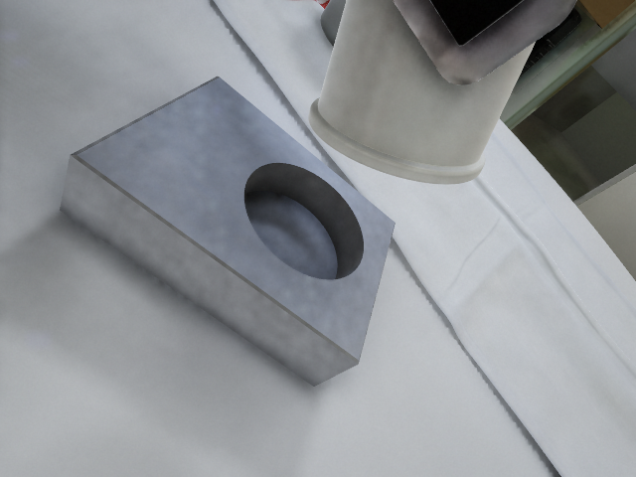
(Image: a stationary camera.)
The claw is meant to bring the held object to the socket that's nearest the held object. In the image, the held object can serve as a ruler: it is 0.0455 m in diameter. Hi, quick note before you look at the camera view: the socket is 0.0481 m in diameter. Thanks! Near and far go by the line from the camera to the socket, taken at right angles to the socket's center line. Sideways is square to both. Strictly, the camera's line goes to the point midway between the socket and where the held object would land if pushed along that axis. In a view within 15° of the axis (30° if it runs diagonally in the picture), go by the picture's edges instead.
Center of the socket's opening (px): (308,217)
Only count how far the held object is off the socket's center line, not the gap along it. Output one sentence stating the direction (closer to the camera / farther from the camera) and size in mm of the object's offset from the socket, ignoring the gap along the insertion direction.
The object is 6.1 mm closer to the camera.
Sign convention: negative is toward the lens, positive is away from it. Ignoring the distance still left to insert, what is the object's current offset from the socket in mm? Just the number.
-6.1
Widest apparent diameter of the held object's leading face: 181 px
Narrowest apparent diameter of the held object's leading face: 62 px
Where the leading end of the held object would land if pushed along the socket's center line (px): (305,229)
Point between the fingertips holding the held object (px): (491,43)
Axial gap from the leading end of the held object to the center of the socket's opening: 43.1 mm
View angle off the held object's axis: 71°
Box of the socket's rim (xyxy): [244, 162, 363, 279]
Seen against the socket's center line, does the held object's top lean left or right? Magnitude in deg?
24° left
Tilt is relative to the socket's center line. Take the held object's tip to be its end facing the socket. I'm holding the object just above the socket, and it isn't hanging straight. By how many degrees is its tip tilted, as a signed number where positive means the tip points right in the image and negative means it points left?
24°
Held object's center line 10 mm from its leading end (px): (408,99)
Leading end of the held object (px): (394,138)
